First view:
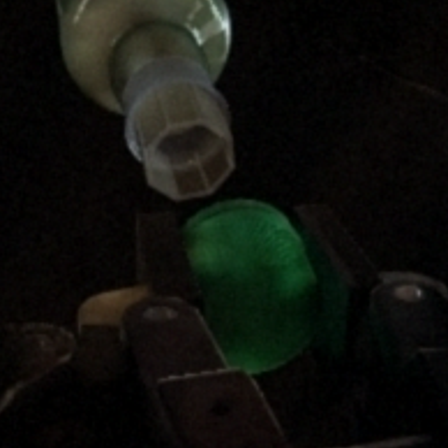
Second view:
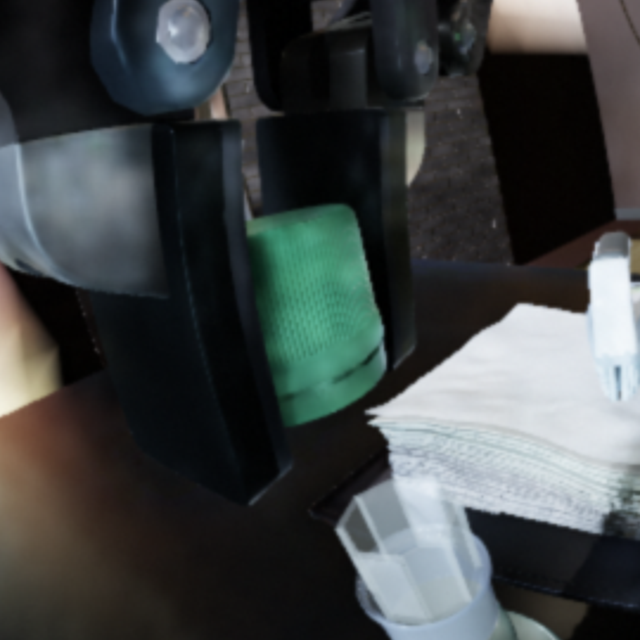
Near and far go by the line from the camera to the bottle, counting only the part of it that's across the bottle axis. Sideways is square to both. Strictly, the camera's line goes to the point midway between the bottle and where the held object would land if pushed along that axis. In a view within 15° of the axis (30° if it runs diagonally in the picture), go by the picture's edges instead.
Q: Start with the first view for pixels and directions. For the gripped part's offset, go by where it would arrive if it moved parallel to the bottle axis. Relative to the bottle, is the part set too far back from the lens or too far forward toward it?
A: Too far back from the lens, 5.9 mm.

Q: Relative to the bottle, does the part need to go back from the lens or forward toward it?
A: Forward toward the lens, 5.9 mm.

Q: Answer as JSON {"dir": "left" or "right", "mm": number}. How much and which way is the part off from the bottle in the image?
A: {"dir": "right", "mm": 2.0}

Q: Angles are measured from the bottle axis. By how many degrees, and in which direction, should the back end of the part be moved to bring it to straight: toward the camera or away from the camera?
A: 3°, away from the camera
